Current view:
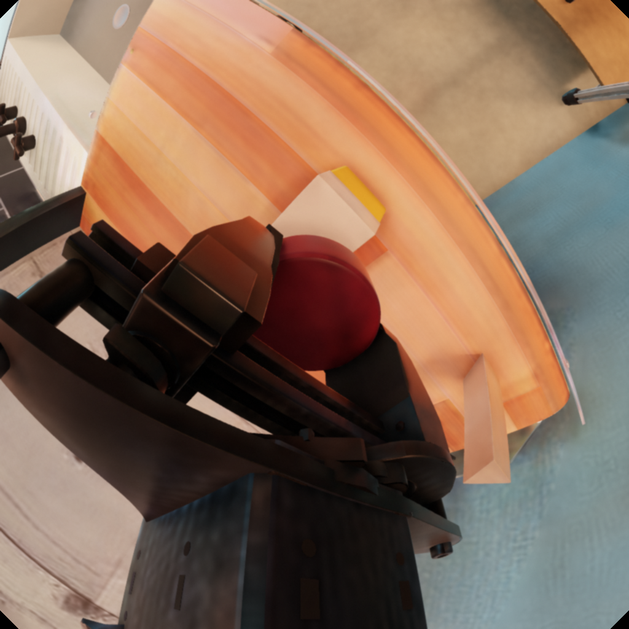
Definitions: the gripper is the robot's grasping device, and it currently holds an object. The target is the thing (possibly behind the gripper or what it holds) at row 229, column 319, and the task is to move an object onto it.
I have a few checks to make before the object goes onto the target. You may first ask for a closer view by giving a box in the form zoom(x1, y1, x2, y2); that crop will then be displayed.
zoom(180, 130, 430, 380)
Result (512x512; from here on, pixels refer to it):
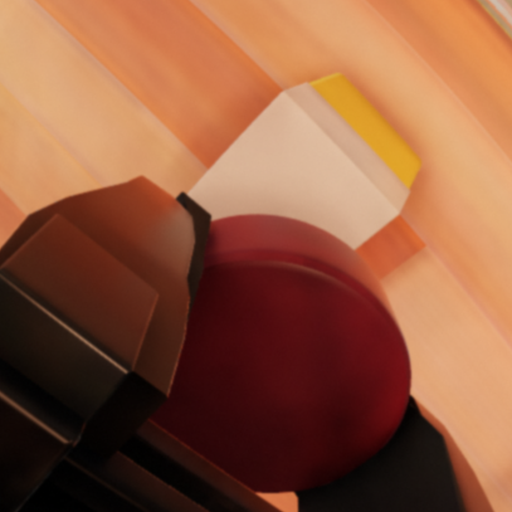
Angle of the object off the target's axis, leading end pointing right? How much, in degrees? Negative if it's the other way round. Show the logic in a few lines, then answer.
Leading end at (260, 334)
10 mm back along its center line: (256, 371)
If it were straight, that would be at (236, 367)
The difference has a component of 19.0 px right
At about 6.65 px/mm, that's 19.0 / 6.65 = 2.9 mm
Its rear end leans asin(2.9 / 10) = 17° that way, so its leading end points left
Answer: -17
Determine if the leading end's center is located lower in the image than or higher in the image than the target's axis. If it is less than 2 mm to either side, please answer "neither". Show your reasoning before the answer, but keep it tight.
Leading end at (260, 334), target at (285, 203)
Gap along the axis ≈ 22.6 mm
Pushed straight on, it lands at (303, 275)
Its miss has a component of 69.5 px toward the bottom of the picture
Scale that way ≈ 5.07 px/mm
Offset = 69.5 / 5.07 = 13.7 mm
Answer: lower
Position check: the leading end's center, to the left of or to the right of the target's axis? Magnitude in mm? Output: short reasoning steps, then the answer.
Leading end at (260, 334), target at (285, 203)
Gap along the axis ≈ 22.6 mm
Pushed straight on, it lands at (303, 275)
Its miss has a component of 19.5 px right
Scale that way ≈ 5.29 px/mm
Offset = 19.5 / 5.29 = 3.7 mm
Answer: right, 3.7 mm
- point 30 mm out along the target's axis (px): (215, 269)
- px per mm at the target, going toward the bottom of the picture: 5.3
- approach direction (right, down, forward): [0.33, -0.54, 0.78]
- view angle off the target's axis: 26 deg
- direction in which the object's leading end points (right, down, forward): [0.05, -0.58, 0.81]
